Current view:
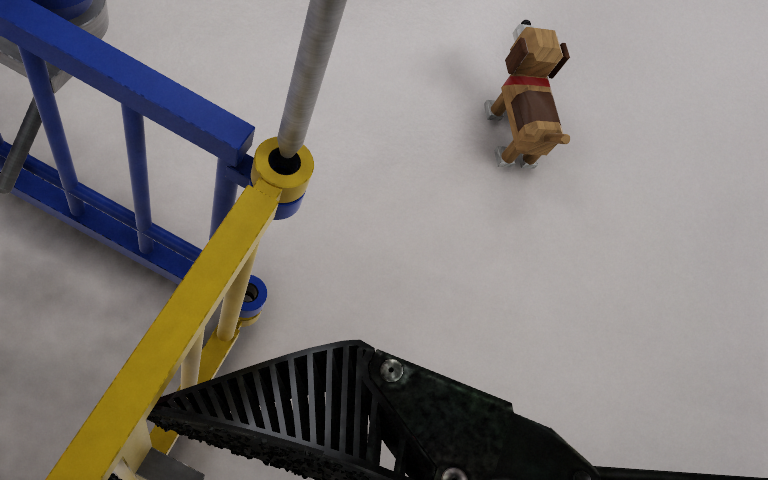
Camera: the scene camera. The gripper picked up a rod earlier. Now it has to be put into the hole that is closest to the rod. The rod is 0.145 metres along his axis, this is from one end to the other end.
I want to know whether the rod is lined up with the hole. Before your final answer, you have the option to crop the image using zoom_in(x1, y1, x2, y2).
zoom_in(200, 60, 360, 220)
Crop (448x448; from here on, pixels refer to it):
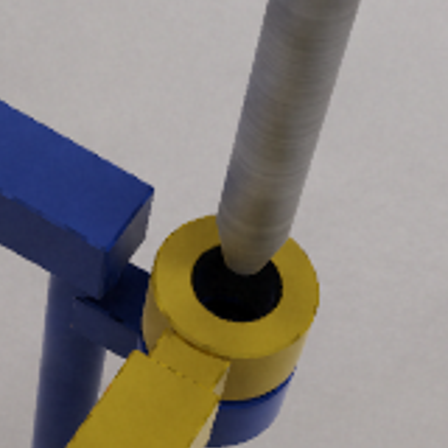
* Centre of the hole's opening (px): [237, 282]
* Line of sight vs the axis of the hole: 33°
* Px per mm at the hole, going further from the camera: 10.1
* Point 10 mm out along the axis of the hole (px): [256, 215]
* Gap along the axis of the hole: 1.4 mm
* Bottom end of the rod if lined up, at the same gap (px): [239, 273]
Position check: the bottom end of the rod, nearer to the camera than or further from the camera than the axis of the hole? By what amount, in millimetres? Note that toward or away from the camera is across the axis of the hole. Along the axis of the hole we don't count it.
1.6 mm further
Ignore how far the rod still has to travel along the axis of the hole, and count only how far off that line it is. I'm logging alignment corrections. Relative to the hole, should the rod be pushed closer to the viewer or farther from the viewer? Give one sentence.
It should be pushed closer to the viewer.
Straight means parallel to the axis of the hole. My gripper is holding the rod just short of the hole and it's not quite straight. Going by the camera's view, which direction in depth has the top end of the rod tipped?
Away from the camera
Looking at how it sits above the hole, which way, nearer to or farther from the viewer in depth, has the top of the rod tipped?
Away from the viewer
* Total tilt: 2°
